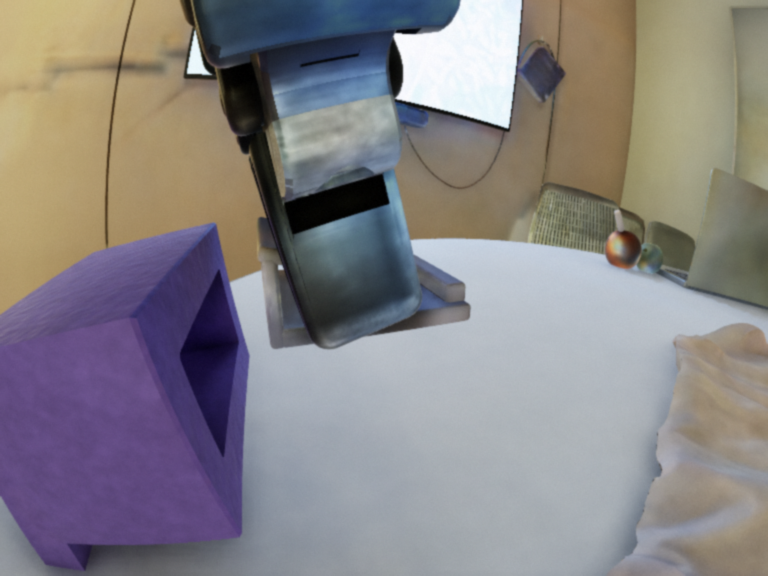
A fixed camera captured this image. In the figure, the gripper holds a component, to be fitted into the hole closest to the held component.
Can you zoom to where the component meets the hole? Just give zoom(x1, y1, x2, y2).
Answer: zoom(70, 140, 490, 560)
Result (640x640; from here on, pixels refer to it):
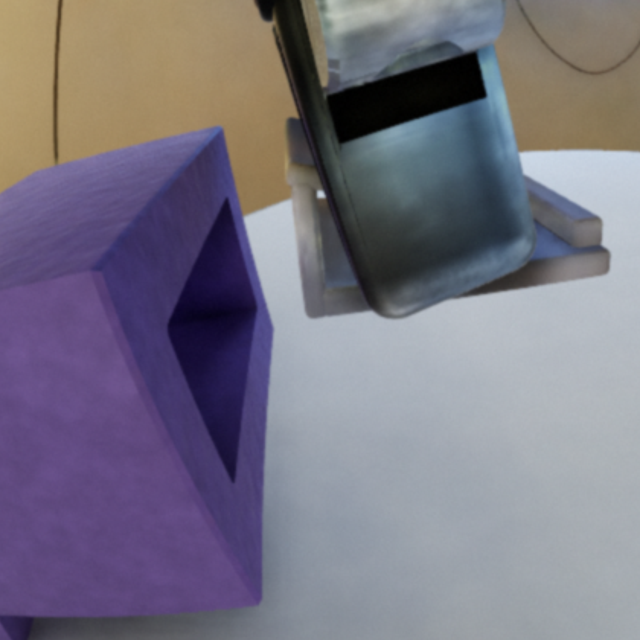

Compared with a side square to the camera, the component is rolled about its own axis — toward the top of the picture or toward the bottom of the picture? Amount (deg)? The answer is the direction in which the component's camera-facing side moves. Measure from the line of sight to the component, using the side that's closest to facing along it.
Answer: Down, 15°

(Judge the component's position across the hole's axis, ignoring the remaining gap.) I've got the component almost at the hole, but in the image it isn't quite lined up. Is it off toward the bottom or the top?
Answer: top

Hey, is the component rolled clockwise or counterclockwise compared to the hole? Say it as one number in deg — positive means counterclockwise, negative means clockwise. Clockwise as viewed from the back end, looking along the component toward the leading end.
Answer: -1

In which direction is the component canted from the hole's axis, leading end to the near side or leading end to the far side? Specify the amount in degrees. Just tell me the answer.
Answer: Near side, 6°

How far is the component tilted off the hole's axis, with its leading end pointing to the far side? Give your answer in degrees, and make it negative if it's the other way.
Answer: -6

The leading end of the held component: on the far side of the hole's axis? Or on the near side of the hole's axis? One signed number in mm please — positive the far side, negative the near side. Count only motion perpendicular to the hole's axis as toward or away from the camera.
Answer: 11.5

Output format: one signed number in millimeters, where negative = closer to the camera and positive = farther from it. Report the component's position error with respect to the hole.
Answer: 11.5

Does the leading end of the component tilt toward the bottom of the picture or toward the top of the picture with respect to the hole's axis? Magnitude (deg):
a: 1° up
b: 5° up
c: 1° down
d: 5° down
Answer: b

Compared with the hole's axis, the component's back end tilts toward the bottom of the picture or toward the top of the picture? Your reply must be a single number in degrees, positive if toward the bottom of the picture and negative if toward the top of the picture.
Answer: 5

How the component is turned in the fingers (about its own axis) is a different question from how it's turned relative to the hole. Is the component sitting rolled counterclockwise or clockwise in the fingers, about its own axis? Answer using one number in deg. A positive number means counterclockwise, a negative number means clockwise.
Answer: 1
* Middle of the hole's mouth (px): (225, 314)
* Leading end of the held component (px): (289, 199)
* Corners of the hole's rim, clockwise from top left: (227, 195), (257, 306), (234, 487), (165, 328)
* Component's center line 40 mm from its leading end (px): (535, 175)
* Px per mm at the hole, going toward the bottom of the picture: 7.6
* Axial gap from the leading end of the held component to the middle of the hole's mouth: 10.5 mm
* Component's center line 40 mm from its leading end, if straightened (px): (540, 153)
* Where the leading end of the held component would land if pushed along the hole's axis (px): (223, 213)
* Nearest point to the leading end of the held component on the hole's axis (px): (300, 299)
